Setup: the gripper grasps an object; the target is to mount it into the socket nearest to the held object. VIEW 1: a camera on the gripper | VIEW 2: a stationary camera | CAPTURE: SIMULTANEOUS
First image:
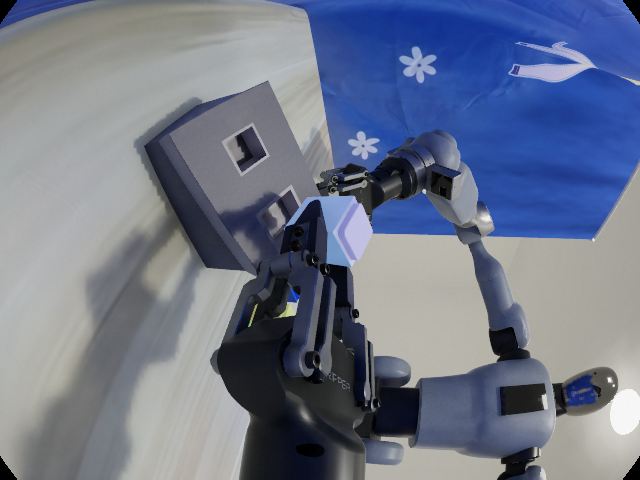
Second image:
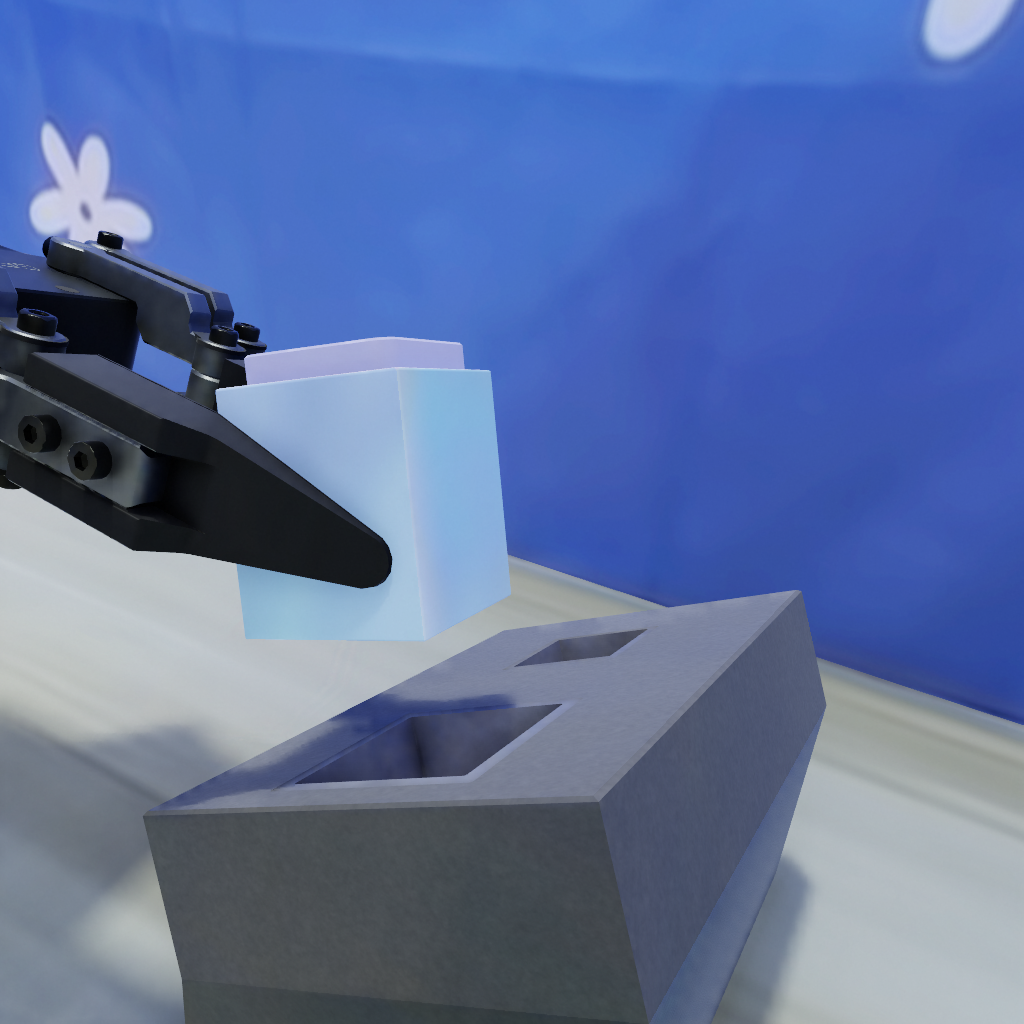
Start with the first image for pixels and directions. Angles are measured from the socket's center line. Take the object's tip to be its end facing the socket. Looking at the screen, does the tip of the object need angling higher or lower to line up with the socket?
Higher
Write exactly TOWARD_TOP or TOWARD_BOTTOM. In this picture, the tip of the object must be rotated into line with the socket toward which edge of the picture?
TOWARD_TOP
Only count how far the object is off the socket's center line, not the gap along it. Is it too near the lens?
No
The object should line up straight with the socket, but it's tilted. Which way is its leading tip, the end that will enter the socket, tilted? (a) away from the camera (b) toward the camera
b
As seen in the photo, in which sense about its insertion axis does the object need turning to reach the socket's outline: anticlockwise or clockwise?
clockwise
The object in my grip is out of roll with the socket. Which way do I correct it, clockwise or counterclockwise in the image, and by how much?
Clockwise, by 5°.
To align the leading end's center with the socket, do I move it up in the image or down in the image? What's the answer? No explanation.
Up
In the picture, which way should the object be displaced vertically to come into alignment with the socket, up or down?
Up
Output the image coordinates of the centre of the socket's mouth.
(285, 219)
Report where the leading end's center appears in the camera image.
(306, 228)
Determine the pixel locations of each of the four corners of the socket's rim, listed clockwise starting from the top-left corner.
(259, 215), (290, 189), (307, 223), (280, 249)
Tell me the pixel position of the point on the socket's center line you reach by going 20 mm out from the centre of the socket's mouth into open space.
(302, 223)
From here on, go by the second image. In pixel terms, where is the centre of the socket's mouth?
(434, 742)
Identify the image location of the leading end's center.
(385, 616)
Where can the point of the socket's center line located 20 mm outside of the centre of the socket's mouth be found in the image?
(407, 625)
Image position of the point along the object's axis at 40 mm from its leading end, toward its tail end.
(359, 368)
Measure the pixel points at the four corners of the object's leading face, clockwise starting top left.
(244, 639), (355, 596), (512, 595), (425, 642)
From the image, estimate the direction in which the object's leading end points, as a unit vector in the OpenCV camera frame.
[0.09, 0.99, 0.10]
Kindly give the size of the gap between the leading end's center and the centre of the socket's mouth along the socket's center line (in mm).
23 mm
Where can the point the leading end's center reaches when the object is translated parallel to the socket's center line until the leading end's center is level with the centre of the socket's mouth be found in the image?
(416, 750)
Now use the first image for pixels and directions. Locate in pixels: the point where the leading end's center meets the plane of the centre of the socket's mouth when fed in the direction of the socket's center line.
(286, 224)
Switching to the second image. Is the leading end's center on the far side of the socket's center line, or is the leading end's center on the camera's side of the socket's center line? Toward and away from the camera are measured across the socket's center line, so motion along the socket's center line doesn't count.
Camera's side
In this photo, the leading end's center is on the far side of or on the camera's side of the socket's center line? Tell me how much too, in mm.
Camera's side, 2 mm
